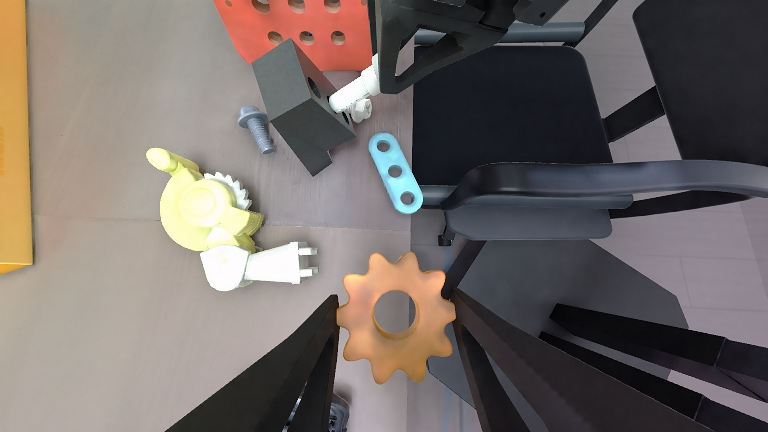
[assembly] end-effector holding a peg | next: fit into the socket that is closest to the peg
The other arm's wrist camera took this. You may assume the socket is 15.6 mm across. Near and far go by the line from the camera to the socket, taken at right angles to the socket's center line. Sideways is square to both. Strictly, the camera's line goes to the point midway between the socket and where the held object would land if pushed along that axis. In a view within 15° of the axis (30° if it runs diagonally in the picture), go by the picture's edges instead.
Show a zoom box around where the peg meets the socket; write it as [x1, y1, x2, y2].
[290, 70, 390, 170]
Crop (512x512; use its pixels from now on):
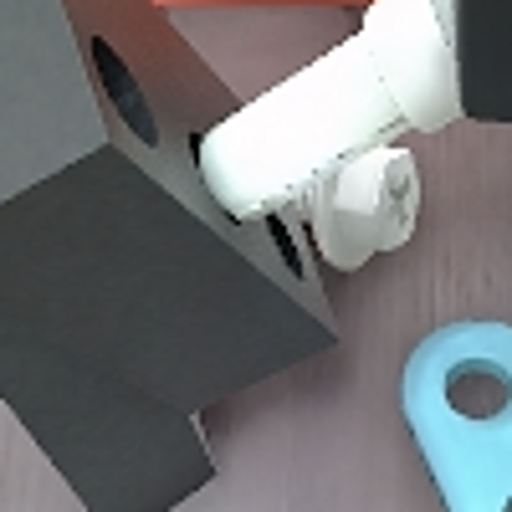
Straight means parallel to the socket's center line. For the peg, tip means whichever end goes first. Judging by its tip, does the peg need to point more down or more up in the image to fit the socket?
up
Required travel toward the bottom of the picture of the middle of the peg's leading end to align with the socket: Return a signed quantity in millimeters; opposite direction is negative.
-1
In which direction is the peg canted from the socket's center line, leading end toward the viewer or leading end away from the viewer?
Away
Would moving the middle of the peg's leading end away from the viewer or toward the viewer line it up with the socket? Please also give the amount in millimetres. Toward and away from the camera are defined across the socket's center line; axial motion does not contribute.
Unclear from this view: somewhere between 2 mm away and 16 mm away. A closer look or another angle would help.
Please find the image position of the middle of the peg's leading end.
[223, 183]
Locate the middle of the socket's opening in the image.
[215, 178]
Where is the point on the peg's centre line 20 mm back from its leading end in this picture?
[318, 123]
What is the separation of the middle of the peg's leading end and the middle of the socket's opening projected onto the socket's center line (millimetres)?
2
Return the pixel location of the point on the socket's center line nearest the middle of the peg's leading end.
[225, 173]
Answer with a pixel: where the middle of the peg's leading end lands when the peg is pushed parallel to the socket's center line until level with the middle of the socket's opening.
[213, 188]
